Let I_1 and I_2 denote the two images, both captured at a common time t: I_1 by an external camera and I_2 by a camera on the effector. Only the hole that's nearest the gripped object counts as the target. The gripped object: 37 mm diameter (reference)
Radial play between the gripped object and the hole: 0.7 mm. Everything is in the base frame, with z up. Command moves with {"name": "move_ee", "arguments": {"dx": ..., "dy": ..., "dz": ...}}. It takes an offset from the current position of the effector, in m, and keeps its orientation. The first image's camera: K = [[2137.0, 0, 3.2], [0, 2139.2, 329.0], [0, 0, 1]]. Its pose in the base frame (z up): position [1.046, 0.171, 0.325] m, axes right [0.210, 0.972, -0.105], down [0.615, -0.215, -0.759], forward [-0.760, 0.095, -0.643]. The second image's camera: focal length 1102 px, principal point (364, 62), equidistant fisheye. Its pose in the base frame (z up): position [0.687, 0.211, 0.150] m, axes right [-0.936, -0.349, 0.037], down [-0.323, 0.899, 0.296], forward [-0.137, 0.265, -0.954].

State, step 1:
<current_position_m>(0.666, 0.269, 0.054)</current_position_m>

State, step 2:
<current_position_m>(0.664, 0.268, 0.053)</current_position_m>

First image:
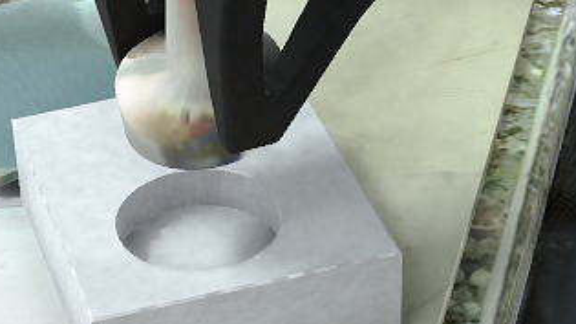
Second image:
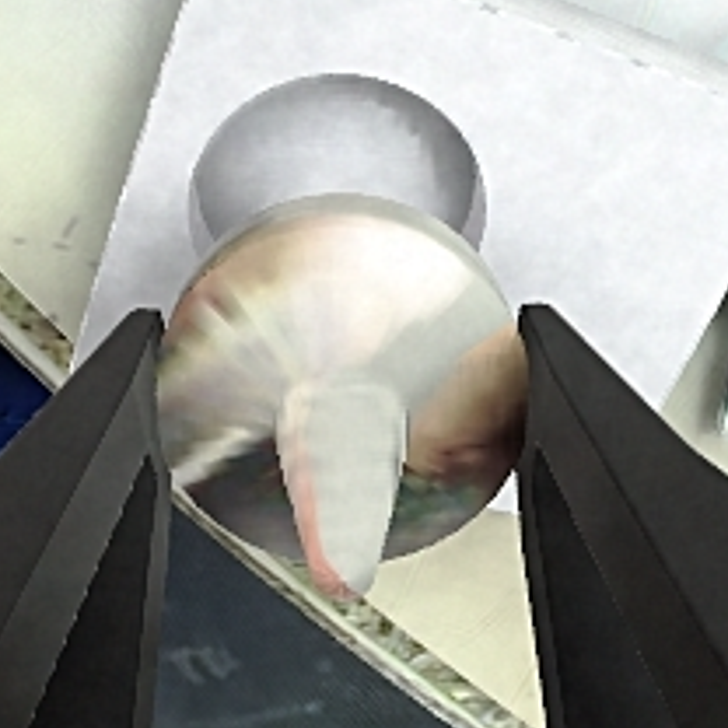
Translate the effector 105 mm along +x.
{"name": "move_ee", "arguments": {"dx": 0.105, "dy": 0.000, "dz": 0.000}}
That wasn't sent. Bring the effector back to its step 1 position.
{"name": "move_ee", "arguments": {"dx": 0.002, "dy": 0.001, "dz": 0.001}}
